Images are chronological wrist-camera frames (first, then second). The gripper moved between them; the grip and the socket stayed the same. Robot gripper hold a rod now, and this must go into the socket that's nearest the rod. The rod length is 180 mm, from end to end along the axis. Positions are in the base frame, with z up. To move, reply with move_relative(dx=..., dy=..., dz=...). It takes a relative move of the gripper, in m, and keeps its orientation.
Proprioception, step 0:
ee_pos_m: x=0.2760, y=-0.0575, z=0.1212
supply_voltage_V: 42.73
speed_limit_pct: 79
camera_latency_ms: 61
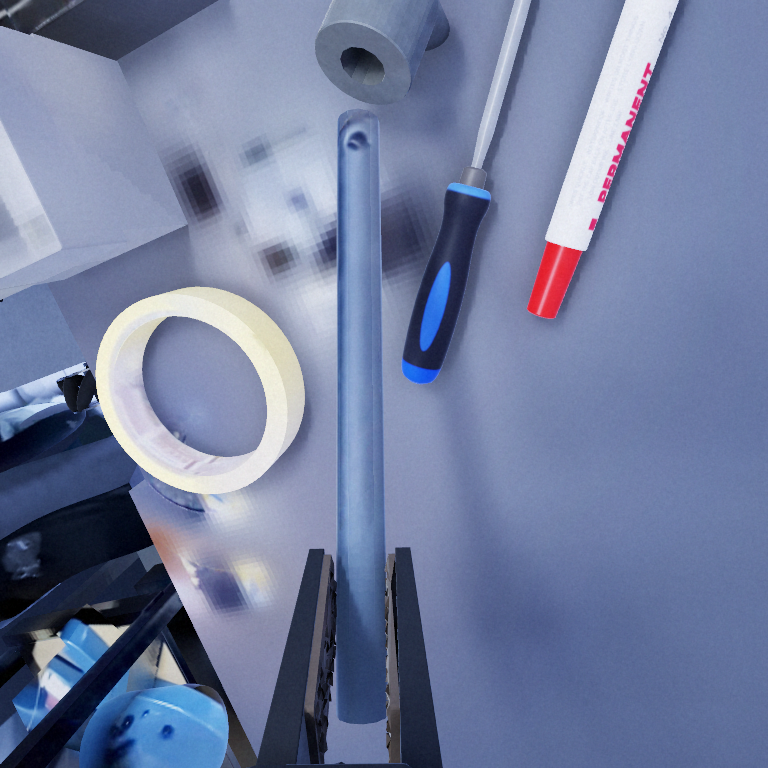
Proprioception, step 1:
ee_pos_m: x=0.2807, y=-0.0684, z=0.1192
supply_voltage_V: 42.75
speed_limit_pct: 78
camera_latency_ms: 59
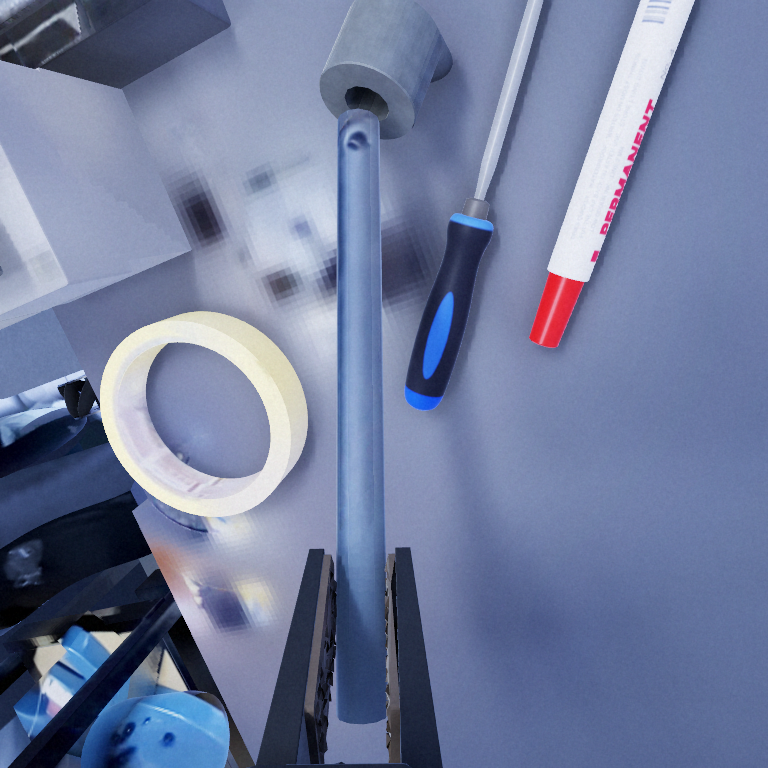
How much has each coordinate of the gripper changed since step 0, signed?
x=0.0047, y=-0.0109, z=-0.0020
